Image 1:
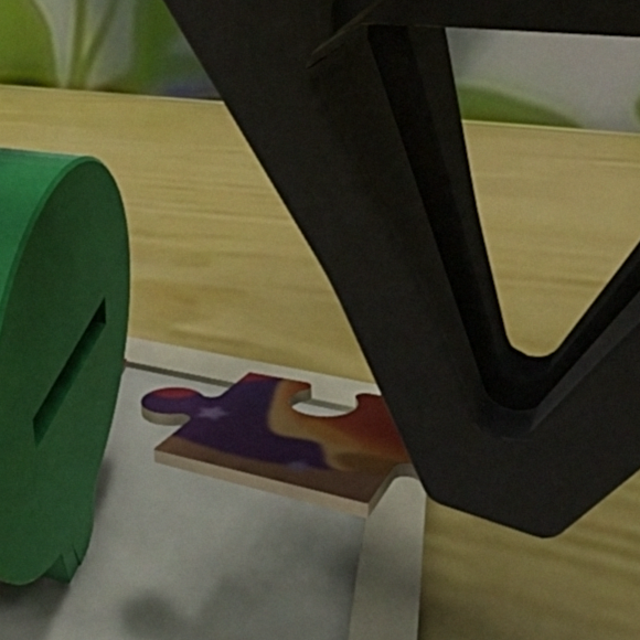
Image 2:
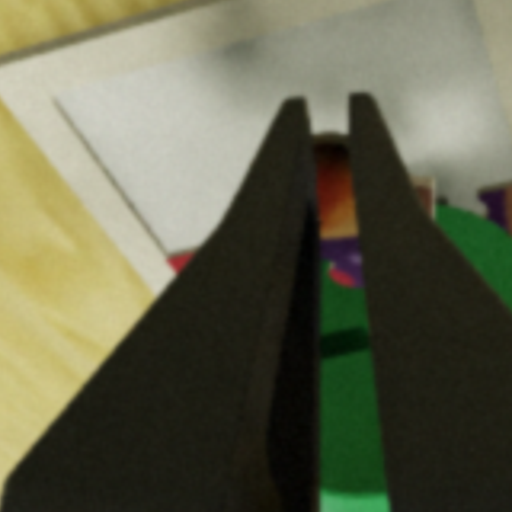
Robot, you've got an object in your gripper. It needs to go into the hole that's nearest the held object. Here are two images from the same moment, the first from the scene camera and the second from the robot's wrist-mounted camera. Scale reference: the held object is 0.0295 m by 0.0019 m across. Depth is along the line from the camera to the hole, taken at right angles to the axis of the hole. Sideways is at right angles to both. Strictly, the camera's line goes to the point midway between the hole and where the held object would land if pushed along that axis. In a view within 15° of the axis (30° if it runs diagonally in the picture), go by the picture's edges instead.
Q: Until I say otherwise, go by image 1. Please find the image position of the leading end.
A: (146, 400)
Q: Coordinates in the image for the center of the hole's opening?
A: (73, 366)
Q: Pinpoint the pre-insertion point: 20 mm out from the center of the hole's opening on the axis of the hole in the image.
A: (198, 387)
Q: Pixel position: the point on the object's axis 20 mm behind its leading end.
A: (264, 425)
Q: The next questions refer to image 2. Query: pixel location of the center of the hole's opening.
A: (380, 334)
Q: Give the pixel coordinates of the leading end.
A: (356, 283)
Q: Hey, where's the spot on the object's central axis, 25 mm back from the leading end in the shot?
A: (346, 220)
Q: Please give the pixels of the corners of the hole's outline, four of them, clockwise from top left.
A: (302, 339), (461, 303), (464, 328), (302, 364)
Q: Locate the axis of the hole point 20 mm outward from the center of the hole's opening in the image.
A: (344, 277)
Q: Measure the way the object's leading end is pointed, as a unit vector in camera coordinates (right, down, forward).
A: [0.13, 0.54, 0.83]
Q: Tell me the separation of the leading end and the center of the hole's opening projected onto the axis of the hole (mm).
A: 11.6
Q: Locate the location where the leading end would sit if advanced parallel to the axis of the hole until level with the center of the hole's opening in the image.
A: (377, 315)
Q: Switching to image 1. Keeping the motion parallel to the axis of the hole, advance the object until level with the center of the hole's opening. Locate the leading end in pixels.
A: (75, 387)
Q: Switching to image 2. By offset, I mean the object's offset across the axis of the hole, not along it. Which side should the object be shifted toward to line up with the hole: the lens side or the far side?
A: the lens side
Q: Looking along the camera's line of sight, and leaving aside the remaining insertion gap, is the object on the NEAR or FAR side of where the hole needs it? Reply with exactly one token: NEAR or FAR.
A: FAR
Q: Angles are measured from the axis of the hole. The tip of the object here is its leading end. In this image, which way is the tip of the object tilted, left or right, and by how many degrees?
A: Left, 10 degrees
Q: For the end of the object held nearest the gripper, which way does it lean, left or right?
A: right
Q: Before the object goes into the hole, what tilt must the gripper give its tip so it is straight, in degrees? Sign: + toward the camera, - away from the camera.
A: +16°
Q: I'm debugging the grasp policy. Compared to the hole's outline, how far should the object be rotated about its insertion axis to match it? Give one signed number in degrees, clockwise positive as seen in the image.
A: -13°
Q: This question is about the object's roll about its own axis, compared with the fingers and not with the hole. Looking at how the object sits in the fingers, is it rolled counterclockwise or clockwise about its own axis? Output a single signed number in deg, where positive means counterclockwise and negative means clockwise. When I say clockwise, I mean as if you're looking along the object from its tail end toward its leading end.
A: -11
